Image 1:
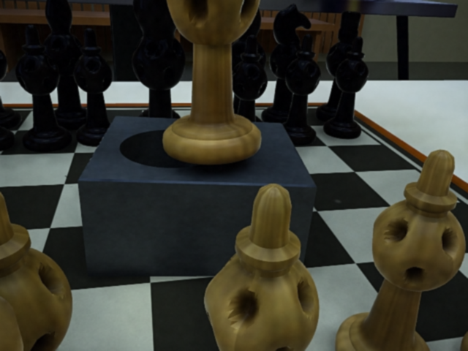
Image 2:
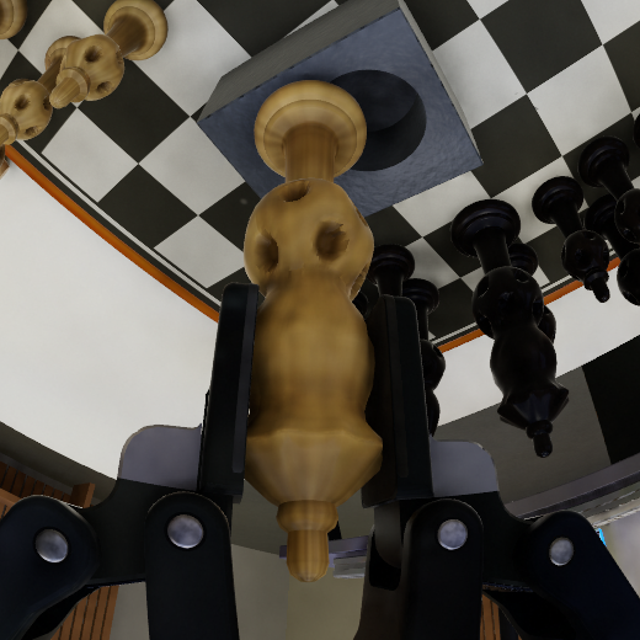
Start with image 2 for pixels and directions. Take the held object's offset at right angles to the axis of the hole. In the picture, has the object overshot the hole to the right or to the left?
It has overshot to the left.

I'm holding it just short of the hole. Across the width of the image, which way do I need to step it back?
To the right.

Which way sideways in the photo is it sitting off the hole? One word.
left

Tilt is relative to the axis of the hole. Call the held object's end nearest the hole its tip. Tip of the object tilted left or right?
Left
